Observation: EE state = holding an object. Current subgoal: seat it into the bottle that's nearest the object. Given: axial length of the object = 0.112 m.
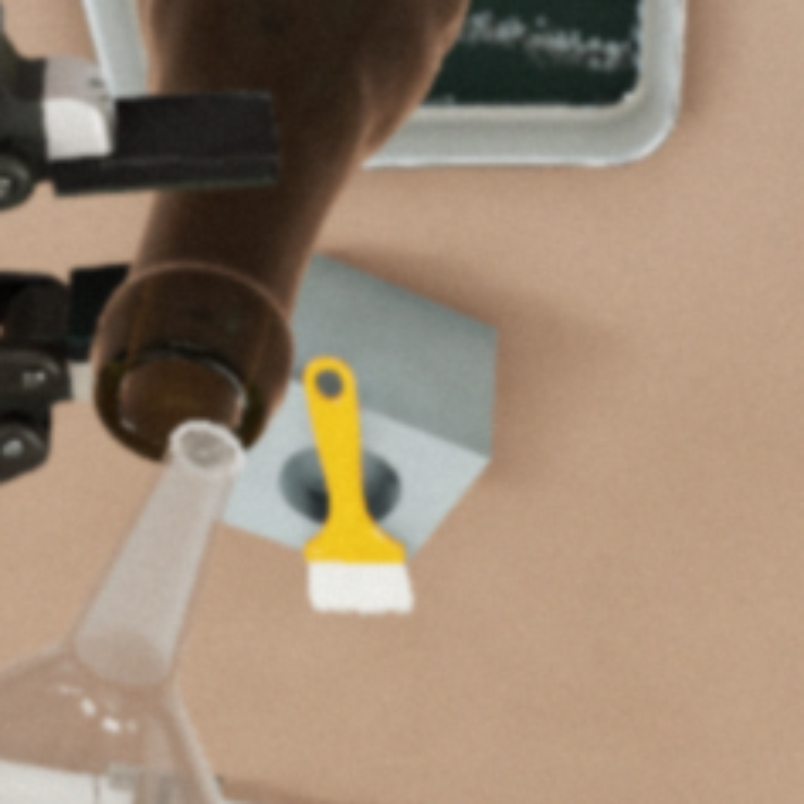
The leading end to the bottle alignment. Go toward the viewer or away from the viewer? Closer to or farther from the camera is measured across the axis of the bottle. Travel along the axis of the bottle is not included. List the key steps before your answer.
Leading end at [208, 447], bottle at [178, 408]
Gap along the axis ≈ 4.0 mm
Pushed straight in, it lands at [212, 429]
Its miss has a component of 12.5 px away from the viewer
Scale that way ≈ 4.35 px/mm
Offset = 12.5 / 4.35 = 2.9 mm
=> Toward
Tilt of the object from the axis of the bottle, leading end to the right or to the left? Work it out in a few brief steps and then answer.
Leading end at [208, 447]
50 mm back along its center line: [102, 697]
If it were straight, that would be at [149, 707]
The difference has a component of 47.4 px to the left
At about 7.23 px/mm, that's 47.4 / 7.23 = 6.6 mm
Its back end leans asin(6.6 / 50) = 8° that way, so its leading end points to the right
=> Right
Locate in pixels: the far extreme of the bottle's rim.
[168, 450]
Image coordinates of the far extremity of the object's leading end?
[201, 471]
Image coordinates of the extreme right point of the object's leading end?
[245, 459]
